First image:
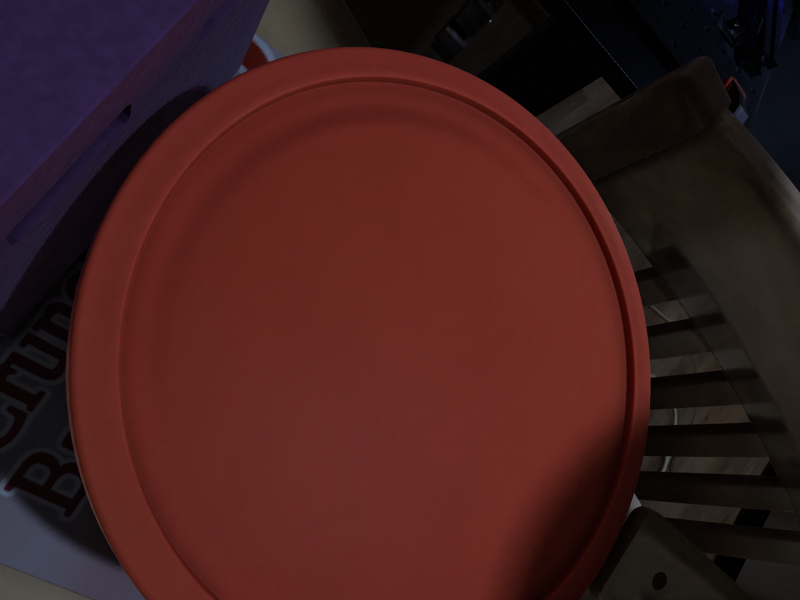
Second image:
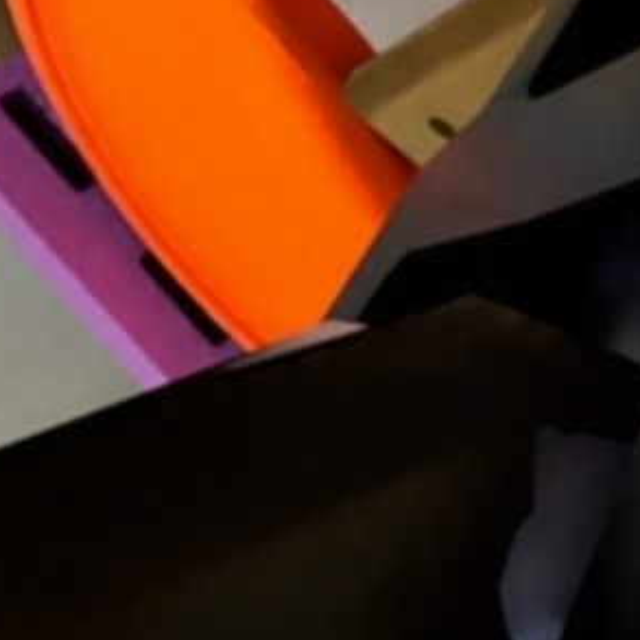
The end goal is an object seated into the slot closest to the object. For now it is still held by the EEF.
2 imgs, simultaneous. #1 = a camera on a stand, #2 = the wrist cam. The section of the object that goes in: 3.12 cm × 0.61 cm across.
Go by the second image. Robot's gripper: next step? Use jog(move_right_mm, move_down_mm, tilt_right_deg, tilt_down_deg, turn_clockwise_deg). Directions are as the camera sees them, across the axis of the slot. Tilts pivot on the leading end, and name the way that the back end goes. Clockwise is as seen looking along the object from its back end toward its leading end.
jog(-0.2, -0.3, -2, -4, 12)

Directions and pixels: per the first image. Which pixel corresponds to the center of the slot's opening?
(73, 172)

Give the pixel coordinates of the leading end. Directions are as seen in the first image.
(617, 548)

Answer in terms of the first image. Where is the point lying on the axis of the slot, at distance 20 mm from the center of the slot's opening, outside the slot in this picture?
(166, 236)

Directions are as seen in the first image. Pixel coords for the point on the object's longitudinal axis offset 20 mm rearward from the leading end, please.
(659, 581)

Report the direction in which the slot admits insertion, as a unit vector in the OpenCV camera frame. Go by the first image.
[-0.75, -0.57, -0.33]

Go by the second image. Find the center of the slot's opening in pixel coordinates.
(189, 294)

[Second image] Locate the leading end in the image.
(410, 138)

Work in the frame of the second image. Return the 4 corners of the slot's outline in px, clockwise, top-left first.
(135, 259), (164, 239), (242, 328), (215, 350)

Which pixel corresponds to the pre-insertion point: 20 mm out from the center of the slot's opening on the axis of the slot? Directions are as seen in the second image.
(206, 282)

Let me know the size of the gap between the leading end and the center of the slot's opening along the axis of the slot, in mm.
167.8 mm

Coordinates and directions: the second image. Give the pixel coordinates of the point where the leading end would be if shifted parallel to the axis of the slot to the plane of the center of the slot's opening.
(190, 295)

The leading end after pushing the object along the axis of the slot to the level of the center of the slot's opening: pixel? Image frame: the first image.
(72, 174)

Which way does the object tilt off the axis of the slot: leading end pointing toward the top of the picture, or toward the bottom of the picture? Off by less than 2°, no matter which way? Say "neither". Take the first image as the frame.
up

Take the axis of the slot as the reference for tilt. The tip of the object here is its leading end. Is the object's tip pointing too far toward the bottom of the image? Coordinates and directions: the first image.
No
